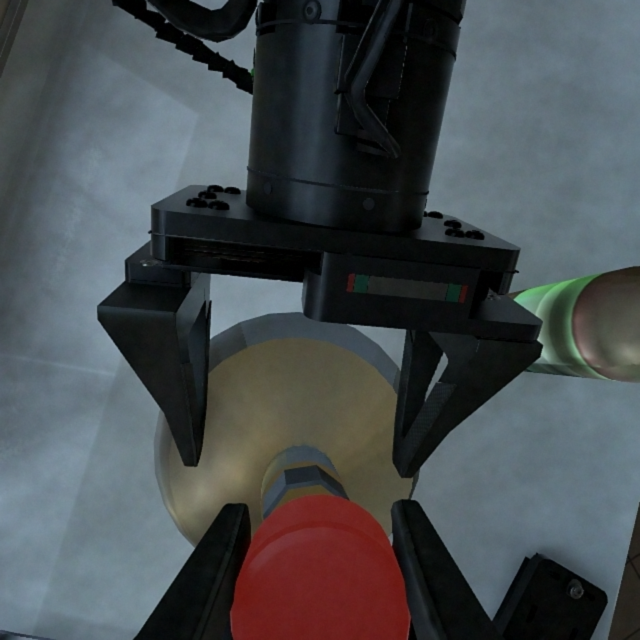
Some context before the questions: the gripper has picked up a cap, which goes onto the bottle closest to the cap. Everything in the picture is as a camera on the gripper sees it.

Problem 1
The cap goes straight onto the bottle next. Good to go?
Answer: No. Swing the cap's back end 6° to the right and 3° away from the viewer, pivoting on its leading end. Shift the cap 3.0 mm away from the viewer. Then slide it straight on.
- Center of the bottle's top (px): (309, 526)
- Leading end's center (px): (320, 567)
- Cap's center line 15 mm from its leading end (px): (320, 604)
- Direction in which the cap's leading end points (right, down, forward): [0.00, 0.08, 1.00]
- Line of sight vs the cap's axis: 24°
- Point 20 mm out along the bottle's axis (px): (316, 559)
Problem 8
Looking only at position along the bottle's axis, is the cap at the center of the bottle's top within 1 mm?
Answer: No
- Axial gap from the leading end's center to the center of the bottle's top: 30.6 mm
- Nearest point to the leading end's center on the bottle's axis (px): (321, 581)
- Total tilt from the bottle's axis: 7°
